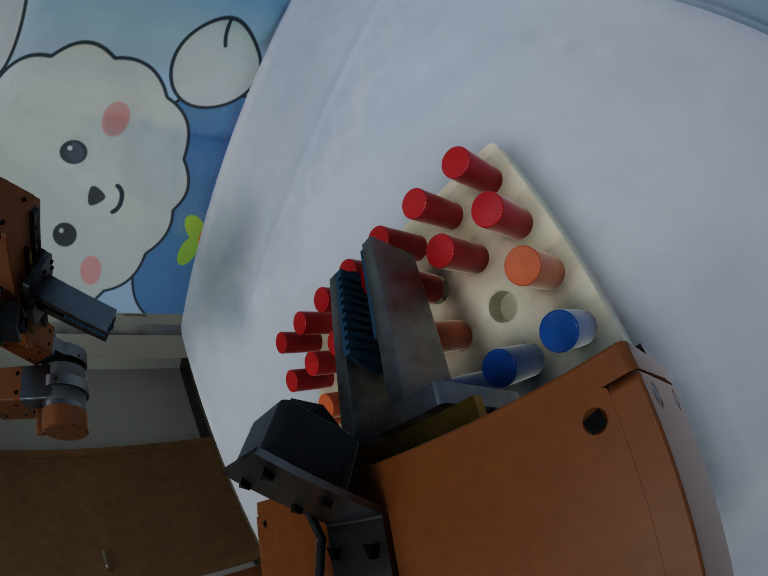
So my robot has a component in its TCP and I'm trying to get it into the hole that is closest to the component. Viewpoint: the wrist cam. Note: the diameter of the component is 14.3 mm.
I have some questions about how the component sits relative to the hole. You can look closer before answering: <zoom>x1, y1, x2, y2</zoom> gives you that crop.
<zoom>390, 230, 490, 330</zoom>
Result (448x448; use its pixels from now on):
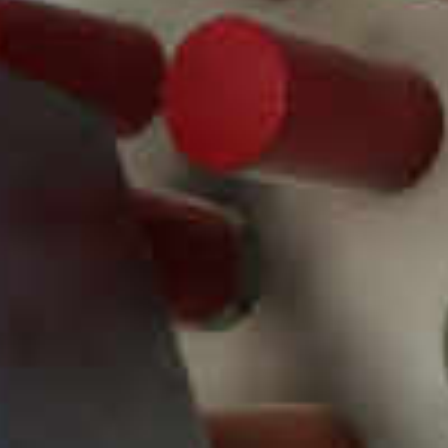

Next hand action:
Tilt the component's rear end 3.9° down in the image and 2.9° towards the camera, pivoting on its leading end. Then guide it straight in.

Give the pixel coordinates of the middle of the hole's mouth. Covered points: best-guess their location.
(211, 268)

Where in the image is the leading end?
(193, 265)

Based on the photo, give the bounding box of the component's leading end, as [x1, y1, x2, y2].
[144, 200, 244, 330]

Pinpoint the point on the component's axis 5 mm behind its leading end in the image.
(163, 259)

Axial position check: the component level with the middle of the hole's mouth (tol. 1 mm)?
No

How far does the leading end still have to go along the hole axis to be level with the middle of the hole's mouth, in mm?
3.7 mm

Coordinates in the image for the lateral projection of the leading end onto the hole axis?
(191, 266)

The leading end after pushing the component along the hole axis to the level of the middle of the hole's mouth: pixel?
(213, 267)
